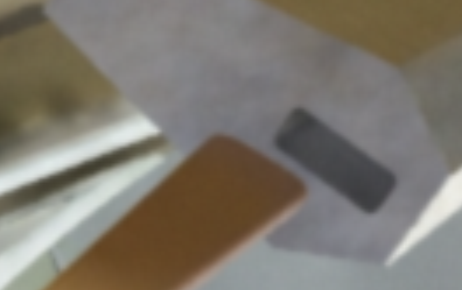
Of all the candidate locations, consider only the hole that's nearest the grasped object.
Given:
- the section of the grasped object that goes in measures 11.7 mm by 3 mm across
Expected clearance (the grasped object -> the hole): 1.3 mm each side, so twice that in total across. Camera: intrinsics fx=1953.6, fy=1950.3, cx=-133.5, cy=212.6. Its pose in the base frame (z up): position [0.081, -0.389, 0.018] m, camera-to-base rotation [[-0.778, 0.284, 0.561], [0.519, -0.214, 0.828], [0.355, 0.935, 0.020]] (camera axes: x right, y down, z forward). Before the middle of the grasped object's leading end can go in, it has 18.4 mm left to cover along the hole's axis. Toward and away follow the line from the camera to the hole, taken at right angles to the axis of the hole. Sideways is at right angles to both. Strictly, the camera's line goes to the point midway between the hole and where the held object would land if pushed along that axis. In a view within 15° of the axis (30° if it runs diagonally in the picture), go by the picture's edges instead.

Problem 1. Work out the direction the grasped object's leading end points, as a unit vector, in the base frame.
[0.07, 1.00, -0.06]
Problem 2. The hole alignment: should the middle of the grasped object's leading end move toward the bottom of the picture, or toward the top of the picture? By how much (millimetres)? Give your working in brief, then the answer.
Leading end at (261, 166), hole at (334, 160)
Gap along the axis ≈ 18.4 mm
Pushed straight in, it lands at (319, 134)
Its miss has a component of 29.8 px toward the top of the picture
Scale that way ≈ 8.96 px/mm
Offset = 29.8 / 8.96 = 3.3 mm
=> 3.3 mm down
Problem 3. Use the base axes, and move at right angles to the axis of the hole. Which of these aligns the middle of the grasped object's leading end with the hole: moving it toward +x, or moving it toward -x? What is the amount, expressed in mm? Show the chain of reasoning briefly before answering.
Move toward the bottom of the picture ≈ 3.3 mm, along [-0.19, 0.00, 0.98]
Move further from the camera ≈ 0.0 mm, along [0.98, 0.00, 0.19]
x: 3.3 × -0.19 + 0.0 × 0.98 = -0.6 mm
=> 0.6 mm -x
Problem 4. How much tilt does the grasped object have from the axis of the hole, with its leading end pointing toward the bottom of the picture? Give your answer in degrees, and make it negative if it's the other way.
-4
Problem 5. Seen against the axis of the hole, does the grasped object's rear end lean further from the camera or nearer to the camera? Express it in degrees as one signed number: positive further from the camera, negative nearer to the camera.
-3
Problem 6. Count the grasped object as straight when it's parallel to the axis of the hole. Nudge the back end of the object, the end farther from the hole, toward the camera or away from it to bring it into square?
Away from it
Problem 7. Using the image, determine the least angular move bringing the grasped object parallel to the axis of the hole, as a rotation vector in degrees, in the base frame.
[3, 0, 4]
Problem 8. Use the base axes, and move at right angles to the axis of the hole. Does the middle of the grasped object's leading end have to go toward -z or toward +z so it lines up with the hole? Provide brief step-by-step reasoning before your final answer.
Move toward the bottom of the picture ≈ 3.3 mm, along [-0.19, 0.00, 0.98]
Move further from the camera ≈ 0.0 mm, along [0.98, 0.00, 0.19]
z: 3.3 × 0.98 + 0.0 × 0.19 = 3.2 mm
=> +z
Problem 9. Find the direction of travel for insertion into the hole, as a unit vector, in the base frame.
[0.00, 1.00, 0.00]
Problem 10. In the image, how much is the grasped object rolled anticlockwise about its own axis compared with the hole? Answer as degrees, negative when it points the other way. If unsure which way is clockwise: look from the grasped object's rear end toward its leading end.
4
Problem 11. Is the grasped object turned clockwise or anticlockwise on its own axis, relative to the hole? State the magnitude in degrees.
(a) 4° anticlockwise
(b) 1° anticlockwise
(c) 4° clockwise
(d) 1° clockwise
a
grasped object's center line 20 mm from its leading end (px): (205, 213)
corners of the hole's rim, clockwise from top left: (296, 103), (401, 179), (373, 218), (269, 142)
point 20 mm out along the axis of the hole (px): (272, 197)
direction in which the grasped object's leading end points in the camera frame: [0.44, -0.25, 0.86]
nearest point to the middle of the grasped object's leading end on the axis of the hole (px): (277, 194)
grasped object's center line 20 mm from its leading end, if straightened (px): (188, 207)
